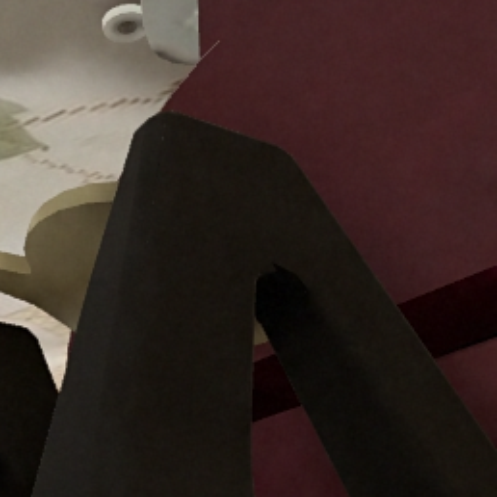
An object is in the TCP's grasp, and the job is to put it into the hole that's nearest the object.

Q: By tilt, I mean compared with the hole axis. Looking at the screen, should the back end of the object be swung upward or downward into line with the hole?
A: downward

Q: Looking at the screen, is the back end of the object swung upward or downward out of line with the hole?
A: upward

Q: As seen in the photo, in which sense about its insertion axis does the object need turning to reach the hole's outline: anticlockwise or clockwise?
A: anticlockwise

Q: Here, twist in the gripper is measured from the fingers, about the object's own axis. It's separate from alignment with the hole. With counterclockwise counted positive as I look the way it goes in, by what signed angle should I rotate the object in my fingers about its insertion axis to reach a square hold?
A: 13°

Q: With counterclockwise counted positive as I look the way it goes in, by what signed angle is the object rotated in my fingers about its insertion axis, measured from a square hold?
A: -13°

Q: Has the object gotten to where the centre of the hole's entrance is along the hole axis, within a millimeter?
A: No
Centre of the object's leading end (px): (259, 336)
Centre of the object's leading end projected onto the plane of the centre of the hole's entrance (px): (324, 355)
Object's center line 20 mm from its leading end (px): (109, 260)

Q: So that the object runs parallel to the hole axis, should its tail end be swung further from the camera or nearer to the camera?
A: Nearer
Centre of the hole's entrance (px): (377, 345)
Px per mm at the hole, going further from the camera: 8.2
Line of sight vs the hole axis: 35 degrees

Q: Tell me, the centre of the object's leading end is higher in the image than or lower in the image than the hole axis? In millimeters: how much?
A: 3 mm lower
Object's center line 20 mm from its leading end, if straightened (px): (125, 296)
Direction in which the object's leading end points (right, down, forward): [0.83, 0.42, 0.36]
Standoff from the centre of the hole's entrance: 11 mm

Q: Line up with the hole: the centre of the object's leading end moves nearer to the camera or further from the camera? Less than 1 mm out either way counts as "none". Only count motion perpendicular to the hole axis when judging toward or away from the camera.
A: Nearer
